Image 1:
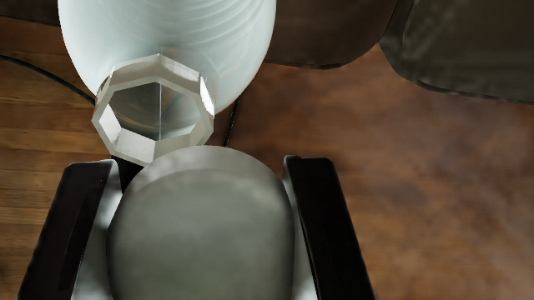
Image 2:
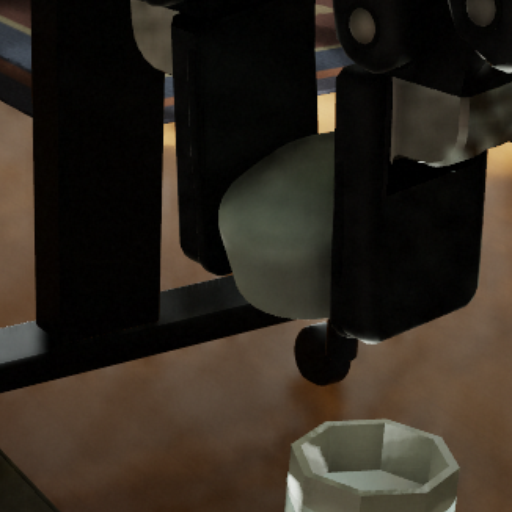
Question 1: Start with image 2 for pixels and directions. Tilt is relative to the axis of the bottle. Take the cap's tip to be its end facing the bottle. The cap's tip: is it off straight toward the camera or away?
Away, by 16°.
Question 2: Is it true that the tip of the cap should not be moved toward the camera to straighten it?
No
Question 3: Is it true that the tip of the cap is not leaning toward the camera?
Yes
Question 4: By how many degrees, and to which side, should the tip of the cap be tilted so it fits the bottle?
15° to the left
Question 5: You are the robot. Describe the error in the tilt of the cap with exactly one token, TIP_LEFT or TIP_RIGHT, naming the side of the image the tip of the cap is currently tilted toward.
TIP_RIGHT
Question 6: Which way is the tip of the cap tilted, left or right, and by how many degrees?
Right, 15 degrees
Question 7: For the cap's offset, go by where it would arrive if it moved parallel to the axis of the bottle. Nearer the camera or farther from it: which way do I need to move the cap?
Nearer the camera.
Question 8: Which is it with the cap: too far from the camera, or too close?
Too far from the camera, 8 mm.
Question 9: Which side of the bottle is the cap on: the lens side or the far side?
the far side
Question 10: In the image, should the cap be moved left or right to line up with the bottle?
Right
